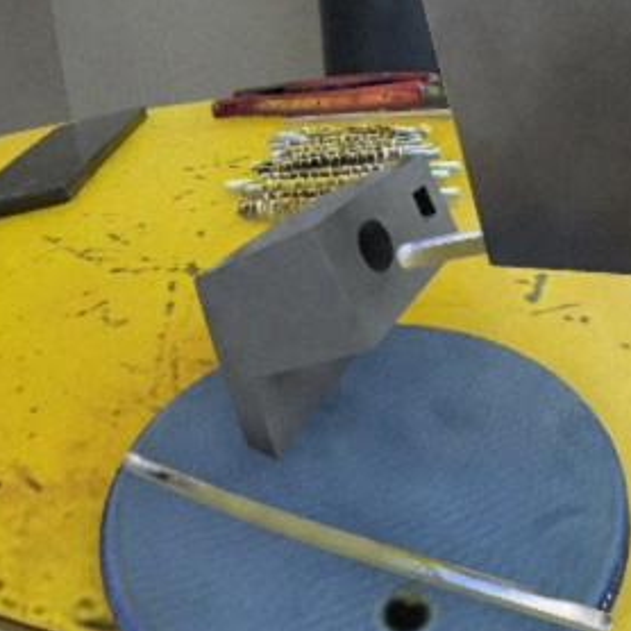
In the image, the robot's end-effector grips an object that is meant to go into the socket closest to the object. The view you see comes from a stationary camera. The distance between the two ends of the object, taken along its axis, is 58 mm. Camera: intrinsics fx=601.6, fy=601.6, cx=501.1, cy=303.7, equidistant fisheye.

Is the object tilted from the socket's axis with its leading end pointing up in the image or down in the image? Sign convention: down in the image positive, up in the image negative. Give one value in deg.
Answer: -6.5

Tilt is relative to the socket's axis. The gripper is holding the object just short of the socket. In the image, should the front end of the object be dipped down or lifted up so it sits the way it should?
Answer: down

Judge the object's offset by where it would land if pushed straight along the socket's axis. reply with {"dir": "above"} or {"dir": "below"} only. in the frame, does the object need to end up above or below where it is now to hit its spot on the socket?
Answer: {"dir": "above"}

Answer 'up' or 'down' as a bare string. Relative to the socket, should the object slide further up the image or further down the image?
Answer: up

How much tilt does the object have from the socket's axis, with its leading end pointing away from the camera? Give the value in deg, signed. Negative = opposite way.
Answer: +4.9

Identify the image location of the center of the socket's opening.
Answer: [376, 245]

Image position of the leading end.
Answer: [402, 257]

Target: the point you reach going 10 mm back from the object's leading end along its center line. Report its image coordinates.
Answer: [466, 246]

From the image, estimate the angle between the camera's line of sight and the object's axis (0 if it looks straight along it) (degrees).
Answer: 53.8°

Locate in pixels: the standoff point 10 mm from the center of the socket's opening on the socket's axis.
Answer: [438, 223]

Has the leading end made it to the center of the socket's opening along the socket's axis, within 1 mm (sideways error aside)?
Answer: no

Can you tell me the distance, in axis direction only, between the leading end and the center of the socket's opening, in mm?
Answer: 3 mm

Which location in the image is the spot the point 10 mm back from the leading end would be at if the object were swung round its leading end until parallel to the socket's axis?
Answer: [466, 236]

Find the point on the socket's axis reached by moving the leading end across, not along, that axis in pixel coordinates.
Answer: [394, 239]

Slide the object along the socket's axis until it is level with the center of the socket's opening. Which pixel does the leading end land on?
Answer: [384, 263]
